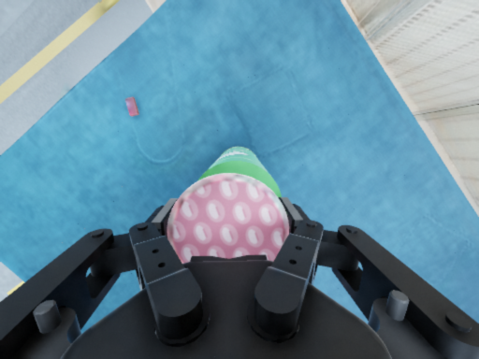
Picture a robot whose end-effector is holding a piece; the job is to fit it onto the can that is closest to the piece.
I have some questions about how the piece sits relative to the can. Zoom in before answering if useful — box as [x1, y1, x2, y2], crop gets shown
[120, 60, 340, 280]
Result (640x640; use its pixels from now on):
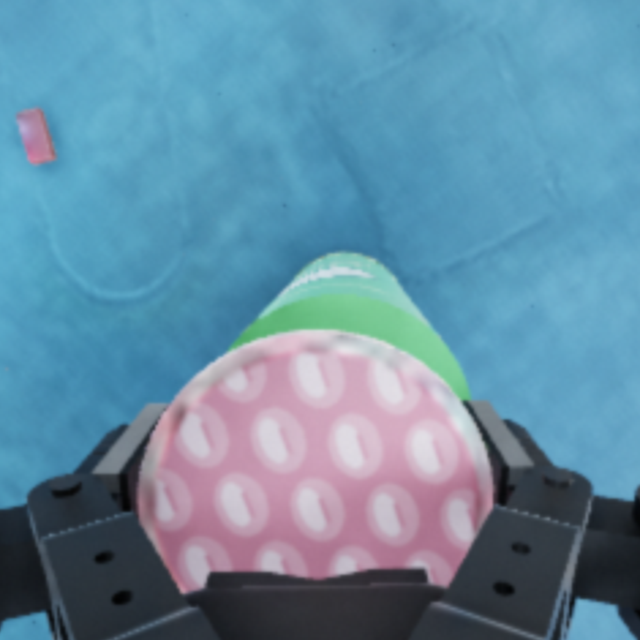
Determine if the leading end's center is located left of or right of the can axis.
left
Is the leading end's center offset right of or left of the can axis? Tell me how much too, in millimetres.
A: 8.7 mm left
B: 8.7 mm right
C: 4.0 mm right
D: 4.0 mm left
D
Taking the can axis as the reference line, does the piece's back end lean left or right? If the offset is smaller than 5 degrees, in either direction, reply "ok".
ok
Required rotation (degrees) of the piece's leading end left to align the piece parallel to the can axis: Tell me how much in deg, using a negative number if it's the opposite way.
-2
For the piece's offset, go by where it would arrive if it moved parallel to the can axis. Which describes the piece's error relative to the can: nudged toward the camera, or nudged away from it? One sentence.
It's nudged away from the camera.
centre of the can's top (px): (339, 429)
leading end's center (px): (318, 501)
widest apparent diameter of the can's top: 270 px
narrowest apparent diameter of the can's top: 257 px
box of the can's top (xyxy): [203, 294, 473, 554]
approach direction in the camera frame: [-0.01, -0.17, 0.99]
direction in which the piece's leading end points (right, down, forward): [-0.04, -0.16, 0.99]
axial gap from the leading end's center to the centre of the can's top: 32.2 mm
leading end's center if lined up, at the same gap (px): (339, 476)
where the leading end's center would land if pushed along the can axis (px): (322, 448)
